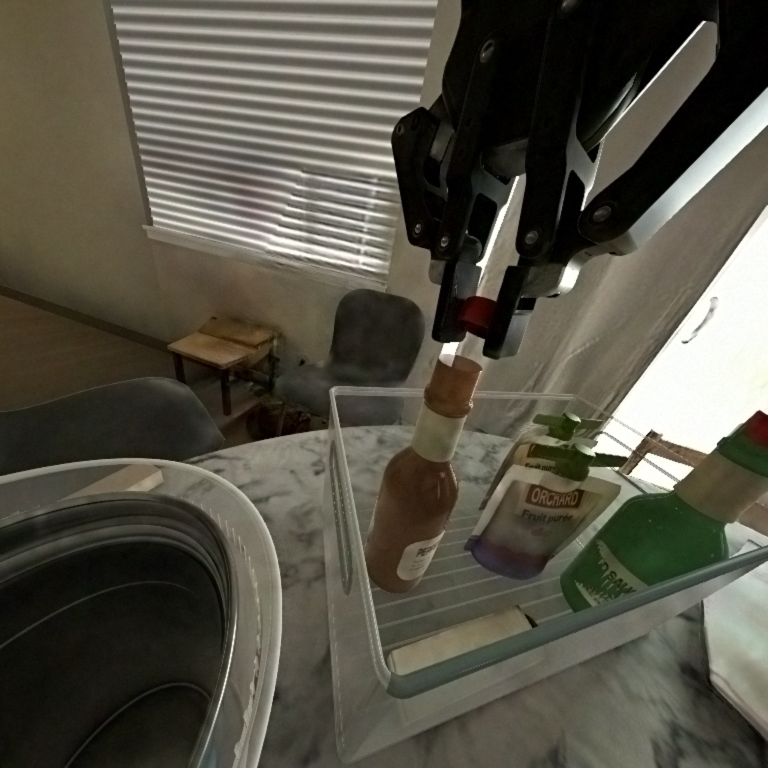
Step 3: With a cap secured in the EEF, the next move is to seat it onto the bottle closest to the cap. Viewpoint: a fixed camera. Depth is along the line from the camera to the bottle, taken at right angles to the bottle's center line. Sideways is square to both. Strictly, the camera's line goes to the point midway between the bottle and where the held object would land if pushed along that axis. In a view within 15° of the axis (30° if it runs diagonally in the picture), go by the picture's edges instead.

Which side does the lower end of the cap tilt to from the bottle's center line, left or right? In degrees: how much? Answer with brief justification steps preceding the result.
Lower end at x=479, y=331
10 mm back along its center line: x=489, y=312
If it were straight, that would be at x=487, y=311
The difference has a component of 2.8 px right
At about 2.18 px/mm, that's 2.8 / 2.18 = 1.3 mm
Its upper end leans asin(1.3 / 10) = 7° that way, so its lower end points left
Answer: 7° left

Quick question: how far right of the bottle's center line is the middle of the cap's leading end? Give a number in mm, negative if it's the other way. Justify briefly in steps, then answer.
Lower end at x=479, y=331, bottle at x=460, y=362
Gap along the axis ≈ 16.1 mm
Pushed straight on, it lands at x=468, y=361
Its miss has a component of 7.2 px right
Scale that way ≈ 2.03 px/mm
Offset = 7.2 / 2.03 = 3.5 mm
Answer: 3.5

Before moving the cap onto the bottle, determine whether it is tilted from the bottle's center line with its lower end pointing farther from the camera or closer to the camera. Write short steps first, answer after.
If it were straight, the cap would be seen about 79° from end-on
It's seen about 103° from end-on
Its upper end leans 103 - 79 = 24° farther from the camera, so its lower end points closer to the camera
Answer: closer

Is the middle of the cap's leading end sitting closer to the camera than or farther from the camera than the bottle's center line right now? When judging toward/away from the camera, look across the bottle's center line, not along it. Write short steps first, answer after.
Lower end at x=479, y=331, bottle at x=460, y=362
Gap along the axis ≈ 16.1 mm
Pushed straight on, it lands at x=468, y=361
Its miss has a component of 3.5 px farther from the camera
Scale that way ≈ 0.61 px/mm
Offset = 3.5 / 0.61 = 5.7 mm
Answer: farther

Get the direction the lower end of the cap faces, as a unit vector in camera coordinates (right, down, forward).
[-0.44, 0.89, 0.09]
